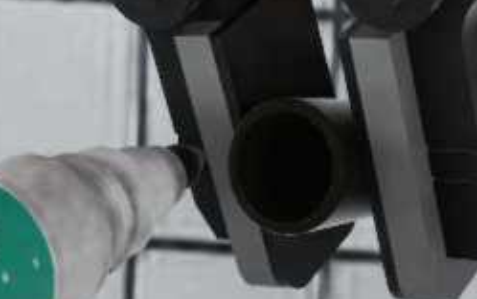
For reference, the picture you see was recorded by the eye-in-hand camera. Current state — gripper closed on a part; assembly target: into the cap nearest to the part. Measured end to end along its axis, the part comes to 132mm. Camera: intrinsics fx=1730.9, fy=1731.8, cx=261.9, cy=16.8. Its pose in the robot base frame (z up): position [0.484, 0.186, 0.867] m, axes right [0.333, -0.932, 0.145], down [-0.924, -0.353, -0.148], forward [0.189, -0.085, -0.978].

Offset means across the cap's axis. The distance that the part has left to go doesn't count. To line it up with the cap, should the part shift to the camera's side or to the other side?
the other side

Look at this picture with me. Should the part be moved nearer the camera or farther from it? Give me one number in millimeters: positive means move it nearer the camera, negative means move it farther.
-1 mm

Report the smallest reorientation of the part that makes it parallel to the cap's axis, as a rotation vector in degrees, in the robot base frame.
[-3, 9, -8]

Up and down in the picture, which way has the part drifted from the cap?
Up

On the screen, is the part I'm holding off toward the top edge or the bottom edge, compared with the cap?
top

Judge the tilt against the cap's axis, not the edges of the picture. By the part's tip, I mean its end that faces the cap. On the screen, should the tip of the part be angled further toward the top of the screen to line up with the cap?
No

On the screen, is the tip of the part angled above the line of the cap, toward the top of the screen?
Yes

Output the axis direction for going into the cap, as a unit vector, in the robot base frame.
[0.31, -0.56, -0.77]

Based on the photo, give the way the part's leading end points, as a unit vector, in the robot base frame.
[0.50, -0.46, -0.73]
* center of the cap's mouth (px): (283, 166)
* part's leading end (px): (200, 155)
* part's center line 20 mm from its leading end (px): (92, 209)
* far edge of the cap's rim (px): (236, 171)
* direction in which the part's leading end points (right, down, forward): [0.49, -0.19, 0.85]
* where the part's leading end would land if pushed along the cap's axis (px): (291, 147)
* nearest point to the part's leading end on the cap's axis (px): (192, 176)
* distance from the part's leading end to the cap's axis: 2 mm
